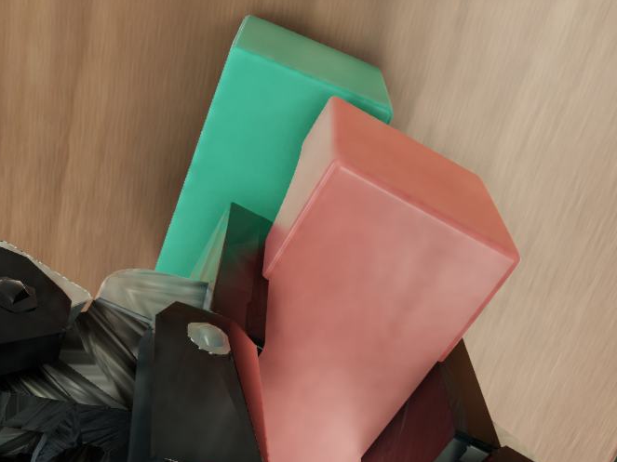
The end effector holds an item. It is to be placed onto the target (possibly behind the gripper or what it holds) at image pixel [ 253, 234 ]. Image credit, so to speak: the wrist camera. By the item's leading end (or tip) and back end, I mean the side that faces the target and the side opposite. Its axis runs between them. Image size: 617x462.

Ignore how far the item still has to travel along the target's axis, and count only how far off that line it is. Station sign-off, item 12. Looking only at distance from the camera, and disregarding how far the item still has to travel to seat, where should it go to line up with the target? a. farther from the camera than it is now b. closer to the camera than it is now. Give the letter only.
b

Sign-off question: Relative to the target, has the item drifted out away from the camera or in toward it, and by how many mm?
Out away from the camera, 5.7 mm

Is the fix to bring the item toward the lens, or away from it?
Toward the lens, 5.7 mm.

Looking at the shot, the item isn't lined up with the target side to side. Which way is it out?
Right

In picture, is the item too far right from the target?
Yes

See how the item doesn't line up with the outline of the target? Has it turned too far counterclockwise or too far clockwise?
clockwise

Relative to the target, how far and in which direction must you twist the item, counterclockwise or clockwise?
Twist it 8° counterclockwise.
